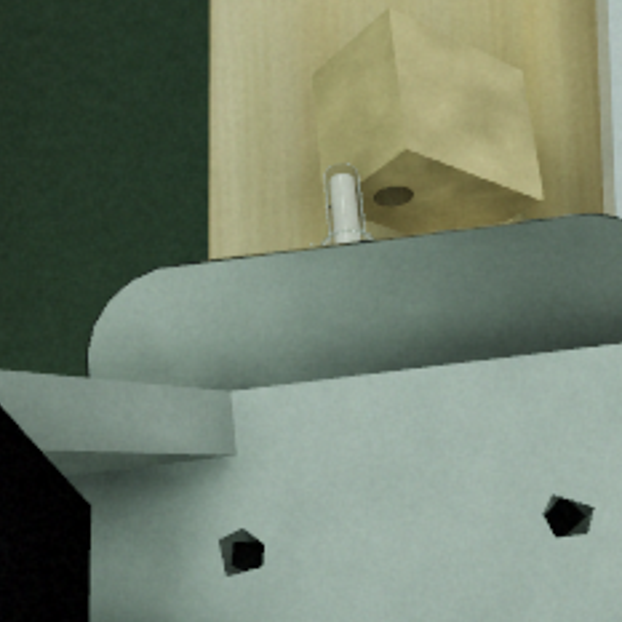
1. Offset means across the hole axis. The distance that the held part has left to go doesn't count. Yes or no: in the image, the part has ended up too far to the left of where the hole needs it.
Yes

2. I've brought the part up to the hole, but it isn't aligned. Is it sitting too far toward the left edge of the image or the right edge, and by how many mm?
The left edge, 9.8 mm

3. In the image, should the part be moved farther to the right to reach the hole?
Yes

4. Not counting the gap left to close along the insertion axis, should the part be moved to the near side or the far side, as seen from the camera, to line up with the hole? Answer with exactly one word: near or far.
far

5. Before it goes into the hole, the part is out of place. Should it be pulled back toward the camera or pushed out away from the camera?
Pushed out

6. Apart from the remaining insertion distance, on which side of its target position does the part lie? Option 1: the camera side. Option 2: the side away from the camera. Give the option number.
1
